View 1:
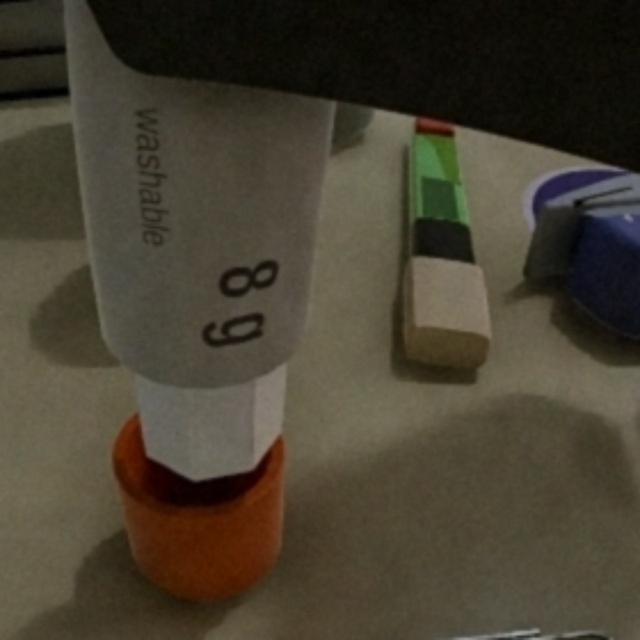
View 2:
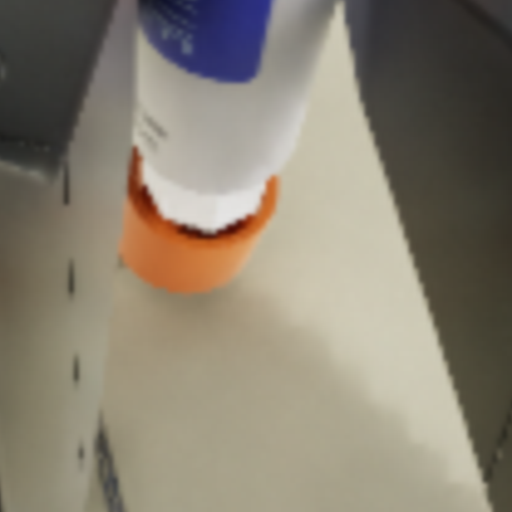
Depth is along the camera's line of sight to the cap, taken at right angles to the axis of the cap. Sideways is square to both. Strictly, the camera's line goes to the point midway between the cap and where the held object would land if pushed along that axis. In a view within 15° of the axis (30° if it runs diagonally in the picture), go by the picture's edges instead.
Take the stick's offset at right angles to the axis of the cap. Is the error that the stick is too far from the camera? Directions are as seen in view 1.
No
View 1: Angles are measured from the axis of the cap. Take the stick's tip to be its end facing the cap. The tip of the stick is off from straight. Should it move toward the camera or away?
toward
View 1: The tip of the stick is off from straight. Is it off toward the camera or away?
away
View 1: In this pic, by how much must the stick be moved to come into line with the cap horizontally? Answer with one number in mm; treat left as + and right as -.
+1.5 mm
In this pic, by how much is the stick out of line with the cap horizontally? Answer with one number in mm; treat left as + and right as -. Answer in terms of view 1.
-1.5 mm
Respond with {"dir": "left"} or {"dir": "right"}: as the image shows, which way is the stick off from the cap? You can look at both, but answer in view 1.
{"dir": "right"}
